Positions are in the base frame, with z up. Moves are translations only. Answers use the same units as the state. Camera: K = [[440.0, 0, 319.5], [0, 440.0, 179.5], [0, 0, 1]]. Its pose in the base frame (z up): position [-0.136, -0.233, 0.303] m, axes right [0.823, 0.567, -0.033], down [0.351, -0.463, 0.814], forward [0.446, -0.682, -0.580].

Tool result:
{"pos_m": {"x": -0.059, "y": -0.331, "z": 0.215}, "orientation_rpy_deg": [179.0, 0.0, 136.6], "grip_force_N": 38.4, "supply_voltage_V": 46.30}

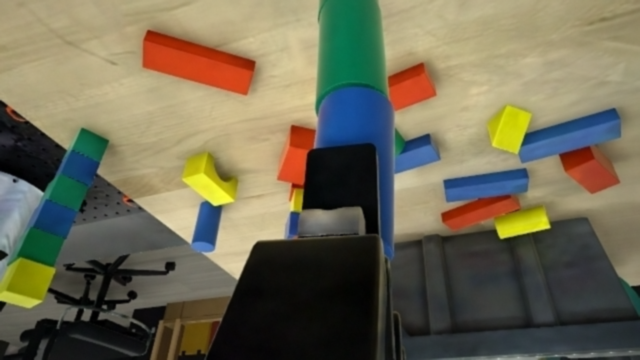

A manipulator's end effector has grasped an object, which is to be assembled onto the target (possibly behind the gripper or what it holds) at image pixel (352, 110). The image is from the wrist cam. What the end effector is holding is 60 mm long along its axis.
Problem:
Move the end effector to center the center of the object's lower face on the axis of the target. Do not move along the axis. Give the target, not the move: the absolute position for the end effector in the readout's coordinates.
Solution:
{"x": -0.060, "y": -0.332, "z": 0.215}
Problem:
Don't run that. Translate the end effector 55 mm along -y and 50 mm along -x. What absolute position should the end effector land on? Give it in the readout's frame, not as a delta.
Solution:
{"x": -0.109, "y": -0.386, "z": 0.215}
